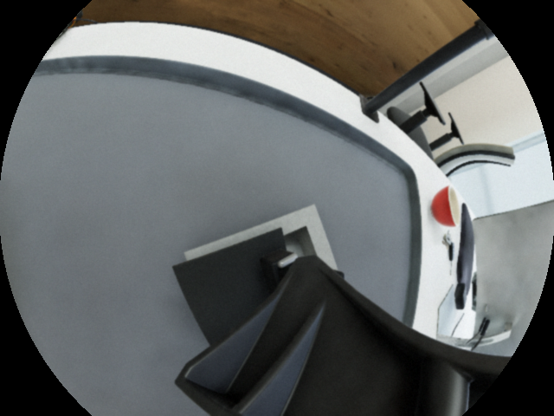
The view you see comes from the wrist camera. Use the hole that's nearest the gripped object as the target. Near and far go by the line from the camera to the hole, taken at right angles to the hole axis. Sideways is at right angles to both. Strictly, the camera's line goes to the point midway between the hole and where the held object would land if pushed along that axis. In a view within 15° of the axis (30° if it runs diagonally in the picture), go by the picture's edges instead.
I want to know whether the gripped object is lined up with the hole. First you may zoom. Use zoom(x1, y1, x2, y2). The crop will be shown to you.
zoom(70, 126, 360, 416)
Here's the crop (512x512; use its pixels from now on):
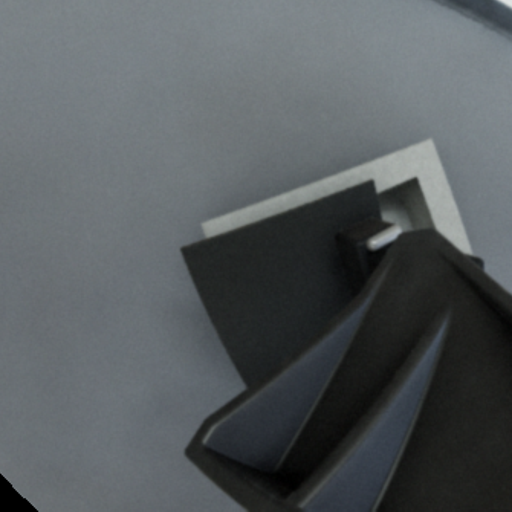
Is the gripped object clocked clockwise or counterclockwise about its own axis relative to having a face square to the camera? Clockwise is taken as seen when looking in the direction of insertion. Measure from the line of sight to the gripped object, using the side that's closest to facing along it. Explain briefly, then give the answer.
Across its leading end, its midline runs from (214, 328) to (386, 250)
Square to the camera, that would run from (242, 359) to (371, 217)
So it's rolled about 27° clockwise
Final answer: Clockwise
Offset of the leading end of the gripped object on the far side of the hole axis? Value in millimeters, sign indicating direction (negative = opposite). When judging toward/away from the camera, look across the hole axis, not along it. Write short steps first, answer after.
Leading end at (307, 289), hole at (372, 275)
Gap along the axis ≈ 11.3 mm
Pushed straight in, it lands at (301, 283)
Its miss has a component of 58.4 px towards the camera
Scale that way ≈ 2.36 px/mm
Offset = 58.4 / 2.36 = 24.7 mm
Final answer: -24.7
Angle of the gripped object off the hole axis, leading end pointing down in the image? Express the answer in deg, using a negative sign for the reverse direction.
-3
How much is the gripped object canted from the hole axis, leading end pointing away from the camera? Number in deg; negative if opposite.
-15
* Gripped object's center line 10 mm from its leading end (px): (320, 300)
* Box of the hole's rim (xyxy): [260, 176, 459, 374]
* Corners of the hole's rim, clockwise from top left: (260, 240), (416, 176), (459, 295), (323, 374)
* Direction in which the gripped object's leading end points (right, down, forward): [-0.55, 0.00, 0.83]
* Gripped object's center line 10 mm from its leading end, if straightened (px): (314, 295)
